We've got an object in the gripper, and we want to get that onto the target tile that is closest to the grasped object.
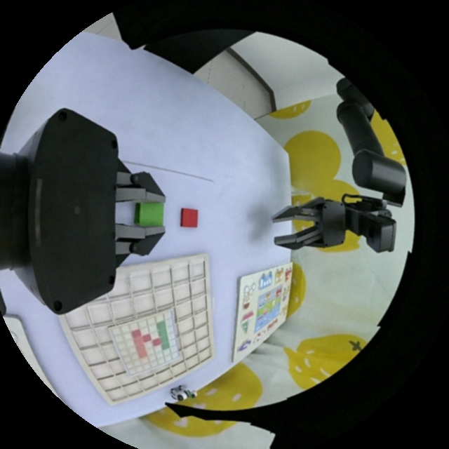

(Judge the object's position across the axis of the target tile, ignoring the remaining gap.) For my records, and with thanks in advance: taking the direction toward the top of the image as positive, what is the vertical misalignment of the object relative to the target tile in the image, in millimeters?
-3.2 mm
